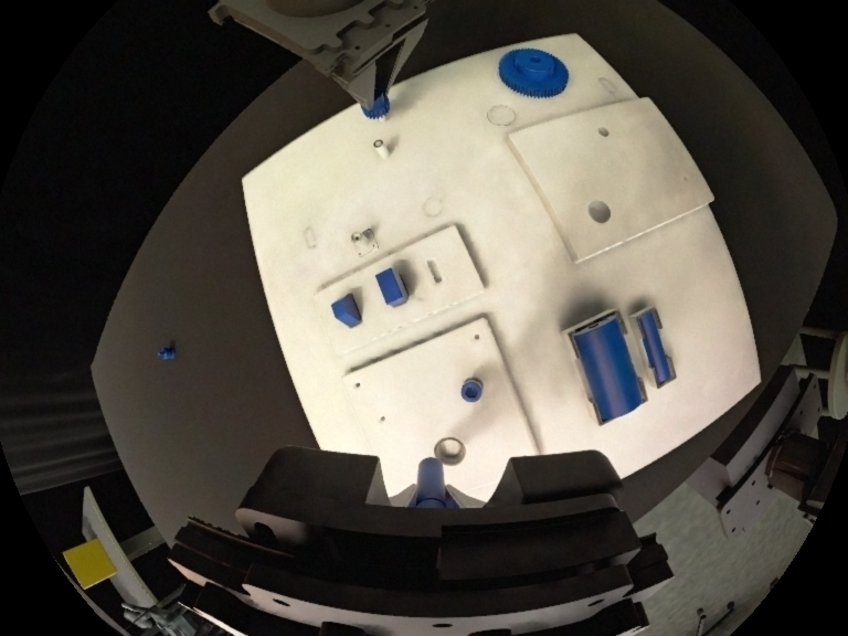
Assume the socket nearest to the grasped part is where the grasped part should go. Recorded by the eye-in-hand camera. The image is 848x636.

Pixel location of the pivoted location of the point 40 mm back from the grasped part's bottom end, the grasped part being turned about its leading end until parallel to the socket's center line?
(416, 500)

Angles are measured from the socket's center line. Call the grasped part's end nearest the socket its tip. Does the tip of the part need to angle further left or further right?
Further right

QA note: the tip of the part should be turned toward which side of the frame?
Right

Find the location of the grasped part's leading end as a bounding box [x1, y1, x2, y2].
[418, 456, 443, 478]

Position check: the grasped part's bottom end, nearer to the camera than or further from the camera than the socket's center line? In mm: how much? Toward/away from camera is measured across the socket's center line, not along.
Further, 4.2 mm

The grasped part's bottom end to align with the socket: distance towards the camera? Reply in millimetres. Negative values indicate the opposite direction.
4.2

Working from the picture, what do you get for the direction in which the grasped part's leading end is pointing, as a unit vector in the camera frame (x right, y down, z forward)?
[0.02, 0.03, 1.00]

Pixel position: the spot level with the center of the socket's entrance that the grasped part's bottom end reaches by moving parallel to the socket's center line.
(436, 453)

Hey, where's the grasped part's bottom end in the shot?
(430, 467)

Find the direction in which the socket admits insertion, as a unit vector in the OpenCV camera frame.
[0.19, 0.04, 0.98]

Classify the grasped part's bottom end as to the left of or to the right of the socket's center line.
Left

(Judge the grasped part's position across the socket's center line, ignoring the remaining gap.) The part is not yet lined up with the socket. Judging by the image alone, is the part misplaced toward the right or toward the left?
Toward the left

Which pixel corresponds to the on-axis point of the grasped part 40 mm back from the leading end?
(430, 501)

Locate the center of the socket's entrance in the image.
(450, 452)
